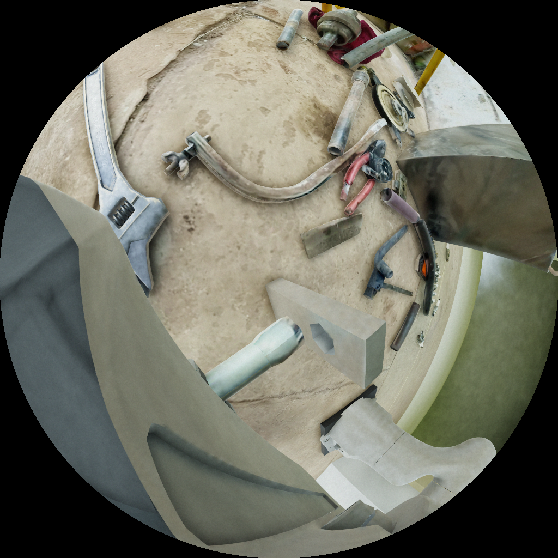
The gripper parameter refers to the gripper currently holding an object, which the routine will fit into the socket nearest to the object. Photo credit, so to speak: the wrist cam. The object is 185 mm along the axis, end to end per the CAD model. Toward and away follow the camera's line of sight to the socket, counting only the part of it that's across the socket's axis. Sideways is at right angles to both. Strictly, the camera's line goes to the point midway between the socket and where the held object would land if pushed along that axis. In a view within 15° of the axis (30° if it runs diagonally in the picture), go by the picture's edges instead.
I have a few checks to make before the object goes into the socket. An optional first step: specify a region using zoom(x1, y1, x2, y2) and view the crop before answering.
zoom(150, 170, 390, 410)
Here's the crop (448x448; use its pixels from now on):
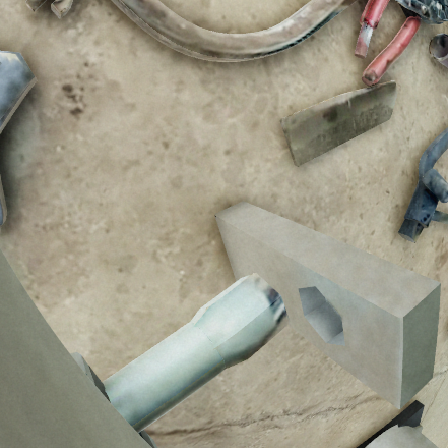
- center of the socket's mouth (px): [321, 316]
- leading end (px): [266, 298]
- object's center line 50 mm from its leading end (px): [161, 377]
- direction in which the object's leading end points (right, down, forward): [0.75, -0.46, 0.48]
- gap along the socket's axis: 16 mm
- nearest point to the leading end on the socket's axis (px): [289, 336]
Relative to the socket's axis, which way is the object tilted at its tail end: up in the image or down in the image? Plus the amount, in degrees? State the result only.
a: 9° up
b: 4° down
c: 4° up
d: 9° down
d
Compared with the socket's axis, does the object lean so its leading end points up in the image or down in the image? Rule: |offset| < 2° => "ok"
up
